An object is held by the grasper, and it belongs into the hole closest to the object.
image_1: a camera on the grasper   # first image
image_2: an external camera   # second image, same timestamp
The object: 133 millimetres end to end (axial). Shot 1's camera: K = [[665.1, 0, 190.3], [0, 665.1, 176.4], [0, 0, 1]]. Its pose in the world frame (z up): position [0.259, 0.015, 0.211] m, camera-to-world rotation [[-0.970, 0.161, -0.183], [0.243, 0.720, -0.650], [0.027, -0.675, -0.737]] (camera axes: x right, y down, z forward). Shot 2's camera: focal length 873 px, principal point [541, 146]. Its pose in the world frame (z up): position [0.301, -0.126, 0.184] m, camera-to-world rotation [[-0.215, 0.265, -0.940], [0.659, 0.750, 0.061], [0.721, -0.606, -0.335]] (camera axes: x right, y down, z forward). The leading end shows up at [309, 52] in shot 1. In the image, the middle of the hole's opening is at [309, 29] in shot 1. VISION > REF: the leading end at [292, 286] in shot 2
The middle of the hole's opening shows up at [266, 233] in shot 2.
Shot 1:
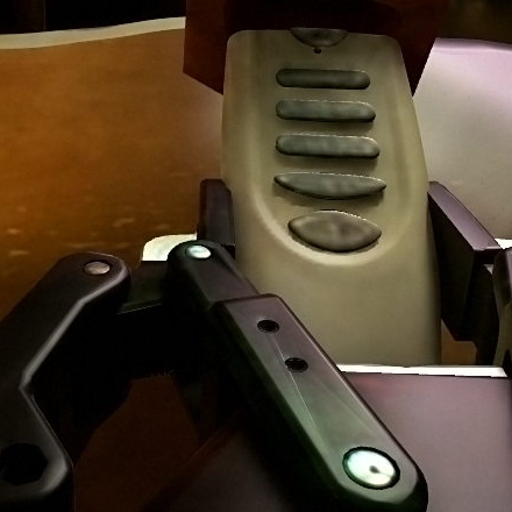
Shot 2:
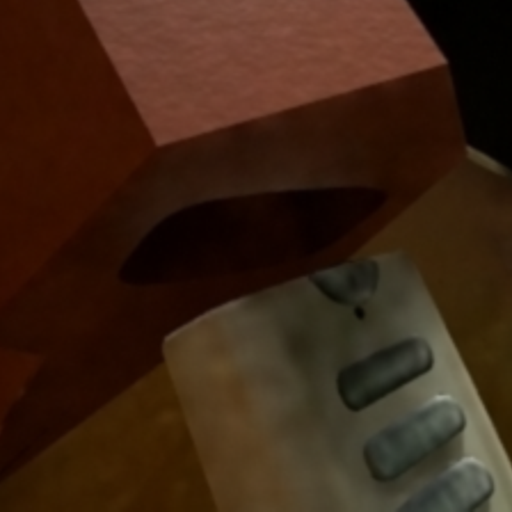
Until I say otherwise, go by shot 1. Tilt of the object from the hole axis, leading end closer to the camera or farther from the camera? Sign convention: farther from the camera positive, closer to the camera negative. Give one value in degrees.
-12
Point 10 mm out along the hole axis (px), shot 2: [295, 284]
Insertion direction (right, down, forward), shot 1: [0.10, -0.73, 0.67]
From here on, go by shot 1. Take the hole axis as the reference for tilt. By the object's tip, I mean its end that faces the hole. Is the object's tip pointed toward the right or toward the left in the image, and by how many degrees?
Toward the left, 2°
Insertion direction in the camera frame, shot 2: [-0.55, -0.80, 0.26]
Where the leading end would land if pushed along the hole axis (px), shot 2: [264, 236]
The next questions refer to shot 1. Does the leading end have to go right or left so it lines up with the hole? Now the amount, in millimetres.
0.1 mm right
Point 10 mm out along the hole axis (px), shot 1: [310, 49]
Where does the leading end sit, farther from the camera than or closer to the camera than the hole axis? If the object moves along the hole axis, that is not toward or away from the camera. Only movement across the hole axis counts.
Farther
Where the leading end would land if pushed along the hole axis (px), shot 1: [309, 31]
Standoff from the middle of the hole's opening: 9.8 mm
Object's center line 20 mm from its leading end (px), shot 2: [341, 403]
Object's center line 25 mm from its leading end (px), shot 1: [315, 122]
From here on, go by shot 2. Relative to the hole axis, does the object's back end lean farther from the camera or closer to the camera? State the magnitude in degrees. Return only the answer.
11° farther
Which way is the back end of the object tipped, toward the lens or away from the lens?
Away from the lens
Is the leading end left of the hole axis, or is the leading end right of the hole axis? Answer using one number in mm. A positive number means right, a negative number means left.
-0.6
